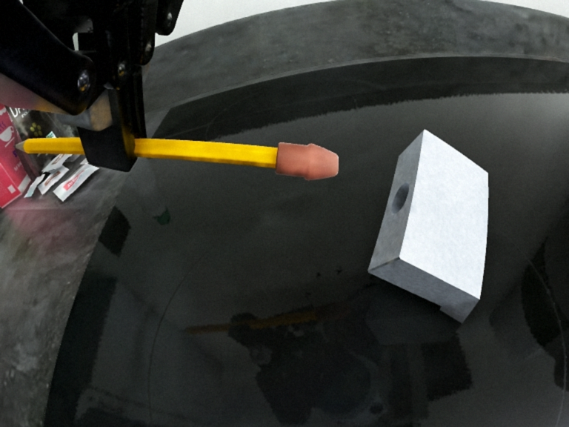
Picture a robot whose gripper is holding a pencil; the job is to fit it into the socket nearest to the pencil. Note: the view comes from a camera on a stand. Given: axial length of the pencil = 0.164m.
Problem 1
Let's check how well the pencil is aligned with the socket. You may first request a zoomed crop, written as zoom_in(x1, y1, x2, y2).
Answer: zoom_in(110, 50, 450, 390)
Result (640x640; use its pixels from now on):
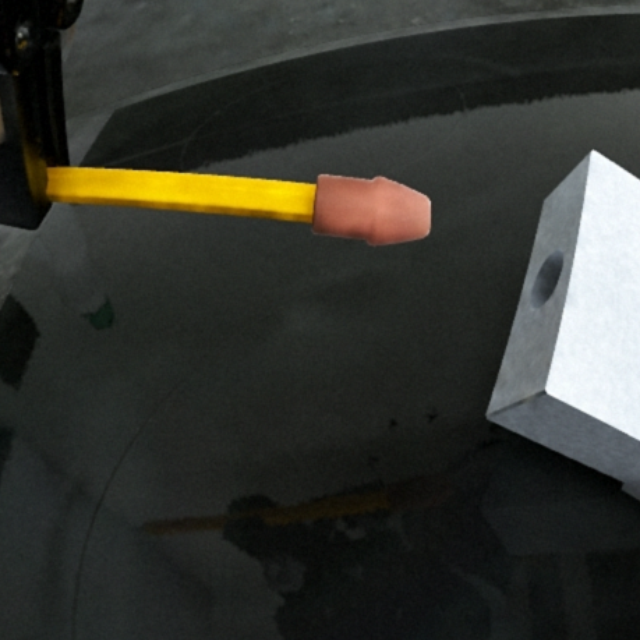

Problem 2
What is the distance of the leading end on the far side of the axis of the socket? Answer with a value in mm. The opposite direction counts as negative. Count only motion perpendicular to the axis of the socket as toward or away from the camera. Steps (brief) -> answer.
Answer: Leading end at (429, 217), socket at (546, 279)
Gap along the axis ≈ 29.4 mm
Pushed straight in, it lands at (554, 284)
Its miss has a component of 9.2 px toward the camera
Scale that way ≈ 1.66 px/mm
Offset = 9.2 / 1.66 = 5.5 mm
Final answer: -5.5

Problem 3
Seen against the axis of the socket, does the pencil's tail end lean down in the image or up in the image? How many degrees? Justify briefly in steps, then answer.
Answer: Leading end at (429, 217)
50 mm back along its center line: (176, 191)
If it were straight, that would be at (203, 112)
The difference has a component of 81.9 px down in the image
At about 4.97 px/mm, that's 81.9 / 4.97 = 16.5 mm
Its tail end leans asin(16.5 / 50) = 19° that way, so its leading end points up in the image
Final answer: down, 19°
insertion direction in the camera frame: [0.90, 0.44, 0.02]
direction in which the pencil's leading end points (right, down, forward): [0.99, 0.11, 0.02]
